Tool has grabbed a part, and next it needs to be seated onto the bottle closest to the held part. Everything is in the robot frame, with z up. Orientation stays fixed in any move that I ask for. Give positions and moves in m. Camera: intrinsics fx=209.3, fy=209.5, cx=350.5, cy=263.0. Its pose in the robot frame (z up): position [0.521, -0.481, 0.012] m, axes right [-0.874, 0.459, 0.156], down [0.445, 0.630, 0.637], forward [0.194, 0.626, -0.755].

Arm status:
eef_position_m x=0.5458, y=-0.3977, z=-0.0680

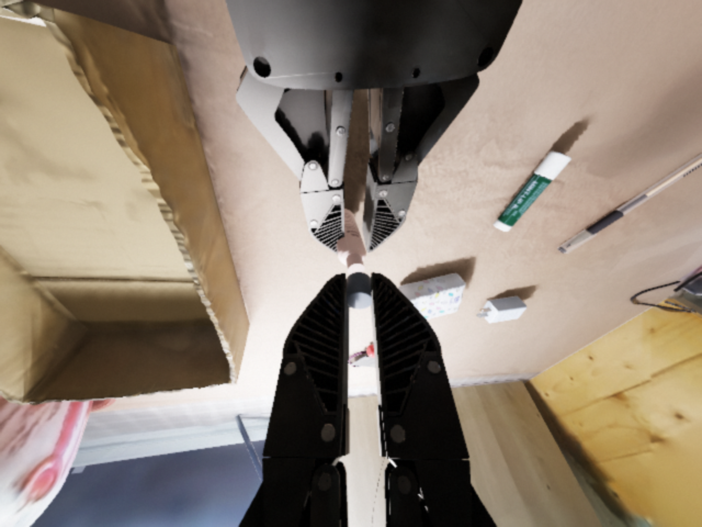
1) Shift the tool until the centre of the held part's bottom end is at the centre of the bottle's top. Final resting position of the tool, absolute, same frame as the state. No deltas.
x=0.5477, y=-0.3898, z=-0.0862
